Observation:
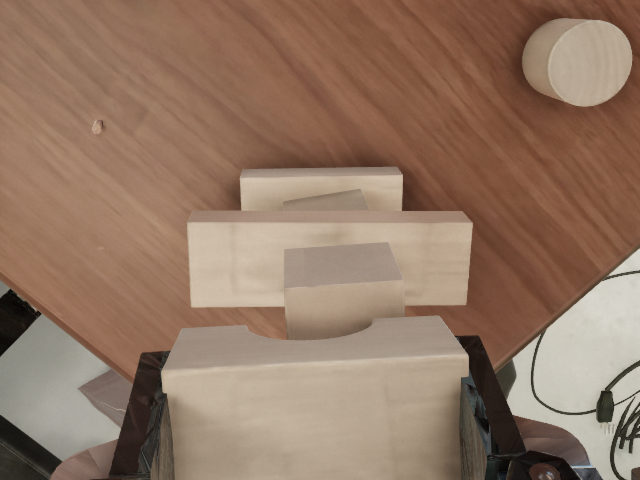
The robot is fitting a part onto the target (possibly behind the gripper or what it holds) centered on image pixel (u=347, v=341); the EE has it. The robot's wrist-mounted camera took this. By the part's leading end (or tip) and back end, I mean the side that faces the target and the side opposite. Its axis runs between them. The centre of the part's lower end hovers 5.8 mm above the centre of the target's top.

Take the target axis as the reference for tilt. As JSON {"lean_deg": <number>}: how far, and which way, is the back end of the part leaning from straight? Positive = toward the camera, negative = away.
{"lean_deg": 7.3}

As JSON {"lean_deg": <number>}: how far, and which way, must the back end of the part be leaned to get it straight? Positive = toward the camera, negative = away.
{"lean_deg": -7.3}

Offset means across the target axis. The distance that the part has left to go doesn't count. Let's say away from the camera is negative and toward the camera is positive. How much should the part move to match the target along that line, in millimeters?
+6.0 mm

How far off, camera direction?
6.0 mm too far from the camera.

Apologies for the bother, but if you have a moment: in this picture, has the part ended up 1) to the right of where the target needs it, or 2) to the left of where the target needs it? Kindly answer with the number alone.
2

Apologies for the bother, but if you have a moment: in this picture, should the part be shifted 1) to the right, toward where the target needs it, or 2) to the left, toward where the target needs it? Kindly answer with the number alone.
1

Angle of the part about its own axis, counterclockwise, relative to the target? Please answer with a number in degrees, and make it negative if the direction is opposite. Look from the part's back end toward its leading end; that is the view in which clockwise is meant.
-1.5

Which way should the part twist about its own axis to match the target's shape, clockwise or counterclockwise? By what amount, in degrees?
Counterclockwise, 1.5°

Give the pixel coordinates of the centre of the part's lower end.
(313, 379)

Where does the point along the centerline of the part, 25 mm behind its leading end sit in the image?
(317, 424)

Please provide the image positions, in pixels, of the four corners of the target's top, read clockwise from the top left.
(281, 287), (405, 278), (408, 391), (291, 400)

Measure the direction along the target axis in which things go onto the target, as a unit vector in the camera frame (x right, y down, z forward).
[-0.04, -0.31, 0.95]

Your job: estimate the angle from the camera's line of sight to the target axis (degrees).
26.3°

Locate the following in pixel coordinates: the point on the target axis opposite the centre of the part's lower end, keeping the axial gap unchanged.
(348, 352)

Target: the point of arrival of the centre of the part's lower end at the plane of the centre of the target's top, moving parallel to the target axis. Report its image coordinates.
(312, 367)
